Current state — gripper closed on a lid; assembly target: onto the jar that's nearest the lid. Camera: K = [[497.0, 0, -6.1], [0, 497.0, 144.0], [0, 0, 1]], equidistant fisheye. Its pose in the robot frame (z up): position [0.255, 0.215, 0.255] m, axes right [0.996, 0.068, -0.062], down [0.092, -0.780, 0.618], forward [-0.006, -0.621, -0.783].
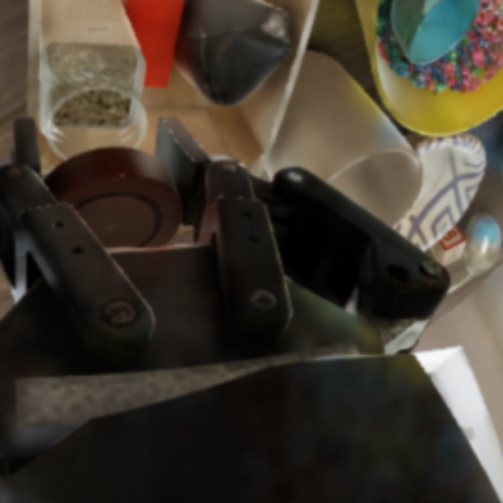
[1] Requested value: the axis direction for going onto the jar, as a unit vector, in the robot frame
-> [0.00, 0.00, -1.00]
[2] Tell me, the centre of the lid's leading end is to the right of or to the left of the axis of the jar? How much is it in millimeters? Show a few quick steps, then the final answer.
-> Leading end at (105, 199), jar at (96, 128)
Gap along the axis ≈ 37.4 mm
Pushed straight on, it lands at (94, 128)
Its miss has a component of 2.1 px left
Scale that way ≈ 2.66 px/mm
Offset = 2.1 / 2.66 = 0.8 mm
Final answer: Left, 0.8 mm
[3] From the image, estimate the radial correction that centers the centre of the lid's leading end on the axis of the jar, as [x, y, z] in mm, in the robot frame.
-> [0.9, -0.1, 0.0]
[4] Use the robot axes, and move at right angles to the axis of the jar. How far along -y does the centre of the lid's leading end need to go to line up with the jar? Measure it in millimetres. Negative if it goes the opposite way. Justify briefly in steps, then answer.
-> Move right ≈ 0.8 mm, along [0.95, 0.32, 0.00]
Move to the far side ≈ 0.4 mm, along [0.32, -0.95, 0.00]
y: 0.8 × 0.32 + 0.4 × -0.95 = -0.1 mm
Final answer: 0.1
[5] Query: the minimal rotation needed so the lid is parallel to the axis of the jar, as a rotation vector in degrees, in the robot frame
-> [-2, -3, 0]
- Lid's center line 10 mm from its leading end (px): (110, 222)
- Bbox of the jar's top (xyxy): [46, 84, 146, 168]
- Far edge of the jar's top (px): (103, 167)
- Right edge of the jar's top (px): (147, 120)
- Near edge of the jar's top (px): (89, 85)
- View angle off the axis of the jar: 37°
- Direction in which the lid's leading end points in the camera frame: [0.02, -0.65, 0.76]
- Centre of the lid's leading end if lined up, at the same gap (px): (108, 199)
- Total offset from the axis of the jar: 0.9 mm
